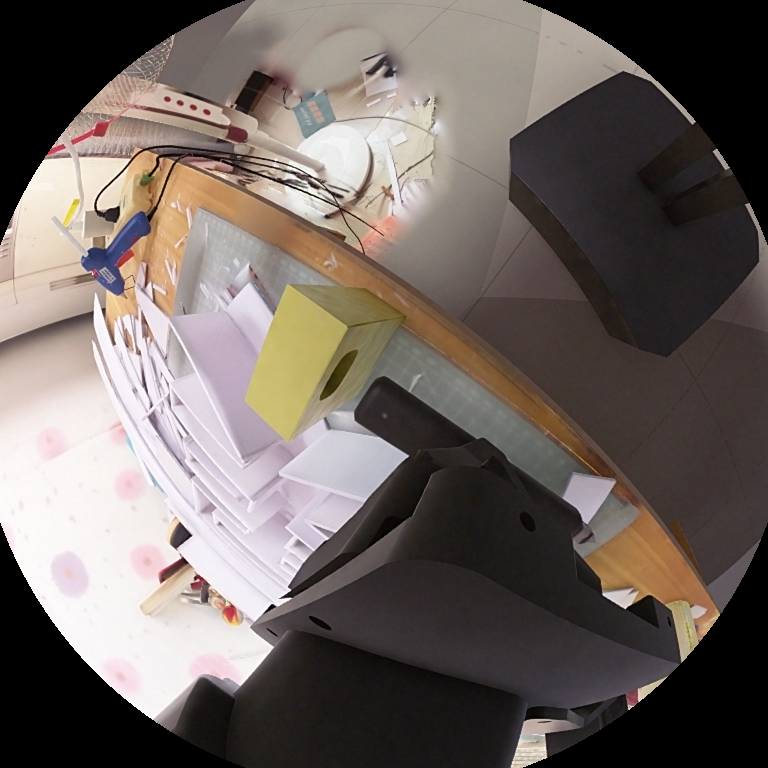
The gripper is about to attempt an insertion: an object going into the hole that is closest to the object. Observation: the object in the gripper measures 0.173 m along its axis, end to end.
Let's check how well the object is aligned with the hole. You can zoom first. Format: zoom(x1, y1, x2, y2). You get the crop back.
zoom(280, 280, 490, 490)
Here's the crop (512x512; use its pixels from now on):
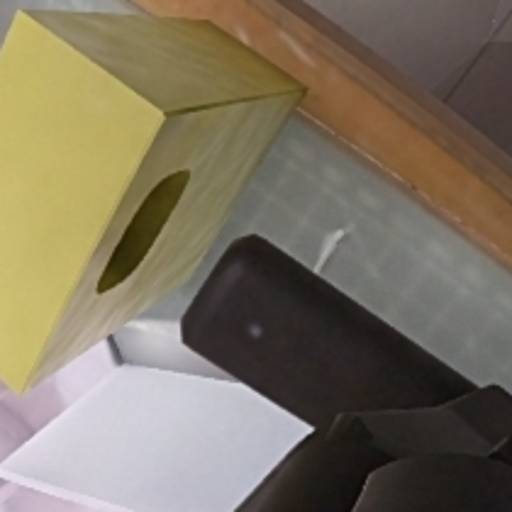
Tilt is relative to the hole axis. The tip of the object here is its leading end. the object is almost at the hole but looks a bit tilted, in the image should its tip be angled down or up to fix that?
its tip should be angled up.
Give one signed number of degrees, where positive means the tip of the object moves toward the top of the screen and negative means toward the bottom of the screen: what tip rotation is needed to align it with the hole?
4.2
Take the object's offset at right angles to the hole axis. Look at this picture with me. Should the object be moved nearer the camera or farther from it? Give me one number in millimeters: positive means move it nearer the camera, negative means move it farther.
+5.3 mm
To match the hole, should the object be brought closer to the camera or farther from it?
Closer
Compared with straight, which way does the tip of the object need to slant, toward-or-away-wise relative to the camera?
Away from the camera
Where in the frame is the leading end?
(206, 280)
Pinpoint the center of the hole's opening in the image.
(143, 232)
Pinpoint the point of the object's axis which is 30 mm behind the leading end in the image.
(344, 372)
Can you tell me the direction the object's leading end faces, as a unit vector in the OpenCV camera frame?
[-0.83, -0.56, 0.00]
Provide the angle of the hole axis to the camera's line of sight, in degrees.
73.9°
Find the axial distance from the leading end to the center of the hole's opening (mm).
13.2 mm
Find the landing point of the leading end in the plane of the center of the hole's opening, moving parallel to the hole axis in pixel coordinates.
(150, 236)
